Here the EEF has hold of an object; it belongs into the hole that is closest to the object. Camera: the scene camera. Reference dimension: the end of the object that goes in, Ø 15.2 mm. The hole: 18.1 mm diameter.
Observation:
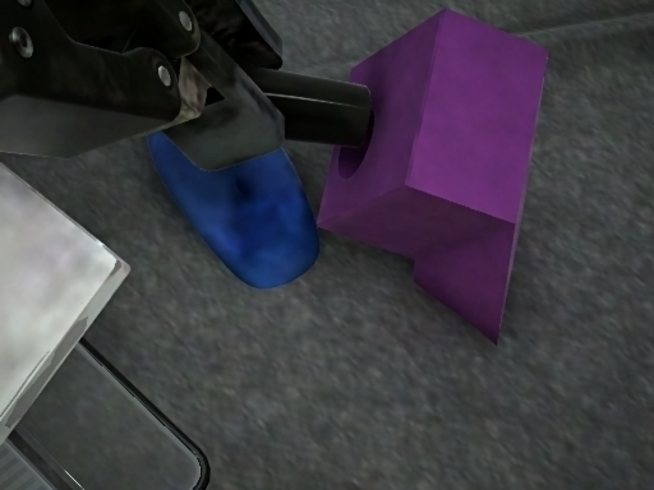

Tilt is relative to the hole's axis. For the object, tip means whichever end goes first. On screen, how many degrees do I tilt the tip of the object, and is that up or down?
11°, down
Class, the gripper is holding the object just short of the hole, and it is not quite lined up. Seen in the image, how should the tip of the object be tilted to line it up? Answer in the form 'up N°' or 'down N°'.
down 11°
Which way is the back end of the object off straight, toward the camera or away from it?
Away from the camera, by 5°.
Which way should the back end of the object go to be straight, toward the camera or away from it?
Toward the camera, by 5°.
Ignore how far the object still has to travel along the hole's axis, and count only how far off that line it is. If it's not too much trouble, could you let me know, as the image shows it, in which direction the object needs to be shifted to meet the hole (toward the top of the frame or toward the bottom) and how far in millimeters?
Toward the bottom of the frame, 6.0 mm
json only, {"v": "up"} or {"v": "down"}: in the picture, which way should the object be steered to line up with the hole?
{"v": "down"}
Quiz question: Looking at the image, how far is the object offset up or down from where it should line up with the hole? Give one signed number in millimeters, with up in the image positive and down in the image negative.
+6.0 mm
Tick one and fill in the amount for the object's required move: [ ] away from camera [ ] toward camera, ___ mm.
Away from camera, 2.5 mm
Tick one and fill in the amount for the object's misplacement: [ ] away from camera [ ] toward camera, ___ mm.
Toward camera, 2.5 mm
